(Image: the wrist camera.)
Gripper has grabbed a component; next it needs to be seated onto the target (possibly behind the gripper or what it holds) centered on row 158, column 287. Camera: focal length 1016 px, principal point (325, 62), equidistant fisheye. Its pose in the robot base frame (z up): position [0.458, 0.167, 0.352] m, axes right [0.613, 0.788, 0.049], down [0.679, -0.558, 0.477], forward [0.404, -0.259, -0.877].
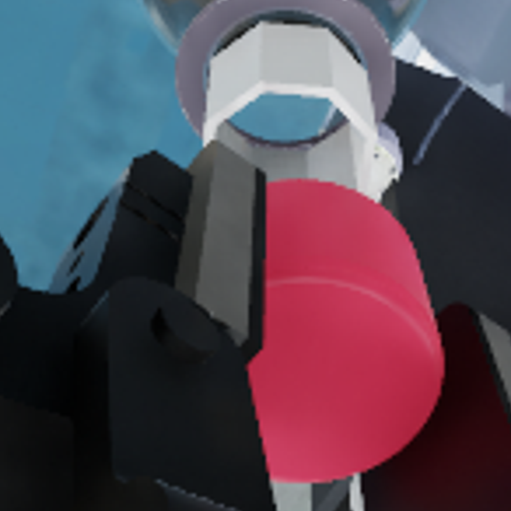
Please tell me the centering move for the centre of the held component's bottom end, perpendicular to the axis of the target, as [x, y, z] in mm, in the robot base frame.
[-5.2, 3.1, 0.0]

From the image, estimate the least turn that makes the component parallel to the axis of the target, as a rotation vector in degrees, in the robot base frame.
[7, 7, 0]

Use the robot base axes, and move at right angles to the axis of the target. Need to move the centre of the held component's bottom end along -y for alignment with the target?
No

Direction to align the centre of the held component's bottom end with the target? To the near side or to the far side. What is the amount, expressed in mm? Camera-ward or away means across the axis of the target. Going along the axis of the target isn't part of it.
6.0 mm to the near side

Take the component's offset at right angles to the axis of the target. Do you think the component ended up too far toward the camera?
No

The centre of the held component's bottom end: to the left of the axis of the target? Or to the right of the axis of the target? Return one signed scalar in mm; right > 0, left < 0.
0.7

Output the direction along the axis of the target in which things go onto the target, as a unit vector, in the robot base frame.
[0.00, 0.00, -1.00]

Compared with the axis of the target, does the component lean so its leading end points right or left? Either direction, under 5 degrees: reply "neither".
neither

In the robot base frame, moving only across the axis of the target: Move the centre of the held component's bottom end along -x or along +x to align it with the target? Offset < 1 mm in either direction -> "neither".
-x

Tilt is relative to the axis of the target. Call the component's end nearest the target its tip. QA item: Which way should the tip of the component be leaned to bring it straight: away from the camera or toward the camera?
The tip should be leaned 10° toward the camera.

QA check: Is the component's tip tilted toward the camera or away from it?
The tip is tilted 10° away from the camera.

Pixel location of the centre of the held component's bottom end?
(298, 289)

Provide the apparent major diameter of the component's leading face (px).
244

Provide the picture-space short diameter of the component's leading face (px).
206

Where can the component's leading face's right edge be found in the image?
(419, 282)

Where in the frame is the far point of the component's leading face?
(302, 386)

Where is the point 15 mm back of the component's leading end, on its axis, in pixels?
(303, 359)

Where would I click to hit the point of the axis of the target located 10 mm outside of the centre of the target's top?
(289, 202)

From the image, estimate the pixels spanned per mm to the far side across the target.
6.1

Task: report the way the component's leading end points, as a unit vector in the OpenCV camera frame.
[-0.06, -0.32, 0.95]

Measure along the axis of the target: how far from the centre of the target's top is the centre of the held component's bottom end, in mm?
19.9 mm

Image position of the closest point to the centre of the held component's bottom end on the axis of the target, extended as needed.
(291, 251)

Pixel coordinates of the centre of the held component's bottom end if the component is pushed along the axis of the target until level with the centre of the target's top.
(294, 194)

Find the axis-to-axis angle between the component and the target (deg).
10
